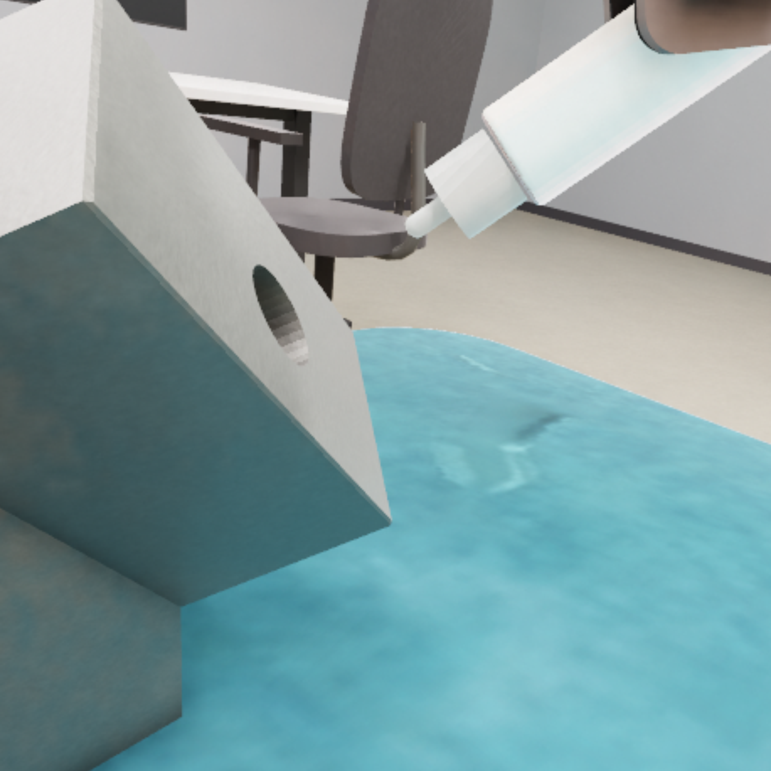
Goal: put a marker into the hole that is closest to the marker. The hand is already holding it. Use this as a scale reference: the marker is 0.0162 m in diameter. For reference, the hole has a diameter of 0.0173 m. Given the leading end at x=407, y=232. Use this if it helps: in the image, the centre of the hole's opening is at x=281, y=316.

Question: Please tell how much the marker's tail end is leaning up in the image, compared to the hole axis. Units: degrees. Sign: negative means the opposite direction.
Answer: 11.5
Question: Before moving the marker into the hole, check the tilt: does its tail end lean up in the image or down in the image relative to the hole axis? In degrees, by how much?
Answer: 11.5° up
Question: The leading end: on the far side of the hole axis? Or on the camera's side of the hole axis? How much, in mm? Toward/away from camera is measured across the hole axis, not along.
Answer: 2 mm to the camera's side
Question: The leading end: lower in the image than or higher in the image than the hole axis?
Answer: higher
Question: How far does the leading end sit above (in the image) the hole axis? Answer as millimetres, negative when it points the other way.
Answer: 4
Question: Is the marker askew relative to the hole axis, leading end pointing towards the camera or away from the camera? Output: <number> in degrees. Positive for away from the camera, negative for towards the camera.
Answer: 1.5
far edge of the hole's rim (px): x=294, y=309
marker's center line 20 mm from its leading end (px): x=515, y=157
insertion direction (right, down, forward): [-0.93, 0.36, 0.07]
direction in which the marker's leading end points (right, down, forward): [-0.84, 0.53, 0.15]
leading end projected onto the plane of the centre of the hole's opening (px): x=266, y=290
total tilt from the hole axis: 11.6°
